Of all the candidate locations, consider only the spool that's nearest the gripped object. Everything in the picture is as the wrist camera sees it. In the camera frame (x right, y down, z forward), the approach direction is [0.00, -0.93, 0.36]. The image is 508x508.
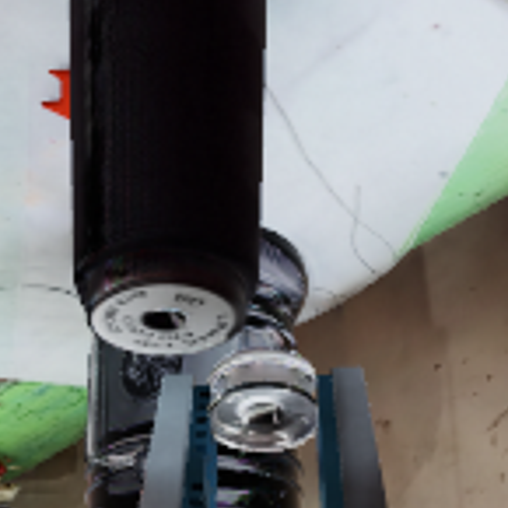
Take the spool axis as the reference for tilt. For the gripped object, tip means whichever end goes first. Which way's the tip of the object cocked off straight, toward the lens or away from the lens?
Away
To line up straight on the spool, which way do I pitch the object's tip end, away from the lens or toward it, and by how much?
Toward the lens, 12°
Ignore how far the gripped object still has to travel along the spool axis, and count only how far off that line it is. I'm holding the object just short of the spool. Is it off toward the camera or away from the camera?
It's off away from the camera.
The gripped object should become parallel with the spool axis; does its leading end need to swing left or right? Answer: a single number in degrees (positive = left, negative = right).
1
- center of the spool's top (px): (166, 319)
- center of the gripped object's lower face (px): (262, 380)
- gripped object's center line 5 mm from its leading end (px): (263, 400)
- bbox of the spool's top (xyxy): [86, 278, 247, 356]
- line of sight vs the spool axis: 61°
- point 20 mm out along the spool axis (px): (165, 413)
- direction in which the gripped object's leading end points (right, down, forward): [0.02, -0.84, 0.54]
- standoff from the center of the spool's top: 11.9 mm
